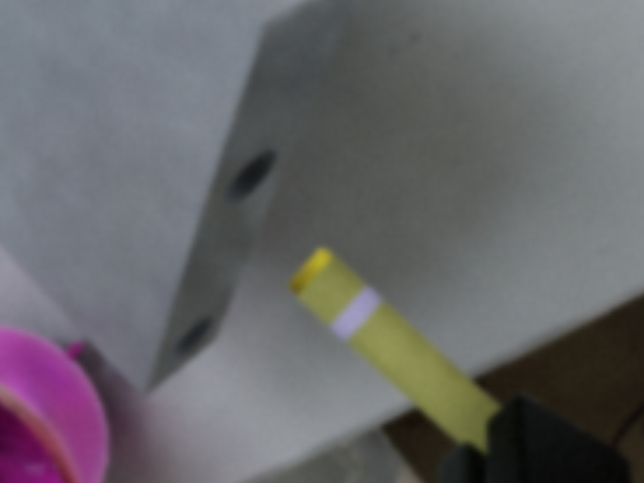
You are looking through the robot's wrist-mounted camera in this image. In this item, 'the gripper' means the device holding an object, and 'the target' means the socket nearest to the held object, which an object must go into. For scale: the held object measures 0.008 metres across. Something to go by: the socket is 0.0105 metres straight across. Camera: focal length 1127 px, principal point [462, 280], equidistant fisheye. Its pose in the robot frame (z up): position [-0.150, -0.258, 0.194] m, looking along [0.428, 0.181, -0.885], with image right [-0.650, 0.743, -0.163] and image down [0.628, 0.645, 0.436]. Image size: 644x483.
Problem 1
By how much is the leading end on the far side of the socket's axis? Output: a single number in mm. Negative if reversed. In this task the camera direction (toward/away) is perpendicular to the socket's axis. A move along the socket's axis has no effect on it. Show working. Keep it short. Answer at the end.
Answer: Leading end at [304, 266], socket at [250, 178]
Gap along the axis ≈ 14.0 mm
Pushed straight in, it lands at [234, 199]
Its miss has a component of 3.6 px away from the camera
Scale that way ≈ 2.1 px/mm
Offset = 3.6 / 2.1 = 1.7 mm
So: 1.7

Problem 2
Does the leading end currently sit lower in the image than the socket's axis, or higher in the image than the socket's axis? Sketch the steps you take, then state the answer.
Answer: Leading end at [304, 266], socket at [250, 178]
Gap along the axis ≈ 14.0 mm
Pushed straight in, it lands at [234, 199]
Its miss has a component of 26.2 px down in the image
Scale that way ≈ 7.09 px/mm
Offset = 26.2 / 7.09 = 3.7 mm
So: Lower

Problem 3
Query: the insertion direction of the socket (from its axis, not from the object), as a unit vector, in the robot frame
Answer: [0.10, -0.96, -0.27]

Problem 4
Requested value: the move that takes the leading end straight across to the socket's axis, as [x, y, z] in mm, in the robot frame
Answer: [-4.1, -0.3, -0.4]

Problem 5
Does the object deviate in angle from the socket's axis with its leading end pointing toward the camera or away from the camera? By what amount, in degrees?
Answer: 11° toward

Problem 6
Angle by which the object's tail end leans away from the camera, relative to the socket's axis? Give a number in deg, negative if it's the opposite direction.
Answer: 11

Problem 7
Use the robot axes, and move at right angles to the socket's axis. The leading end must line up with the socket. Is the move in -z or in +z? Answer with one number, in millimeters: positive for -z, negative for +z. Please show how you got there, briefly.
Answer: Move down in the image ≈ -3.7 mm, along [0.87, -0.05, 0.49]
Move away from the camera ≈ -1.7 mm, along [0.49, 0.28, -0.83]
z: -3.7 × 0.49 + -1.7 × -0.83 = -0.4 mm
So: 0.4

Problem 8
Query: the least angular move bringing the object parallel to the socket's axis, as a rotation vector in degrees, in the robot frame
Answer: [10, 0, 5]
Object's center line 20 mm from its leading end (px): [410, 362]
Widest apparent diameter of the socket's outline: 74 px
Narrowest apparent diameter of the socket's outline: 22 px
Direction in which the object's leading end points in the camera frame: [-0.73, -0.67, -0.09]
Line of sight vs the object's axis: 89°
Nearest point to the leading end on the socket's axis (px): [320, 244]
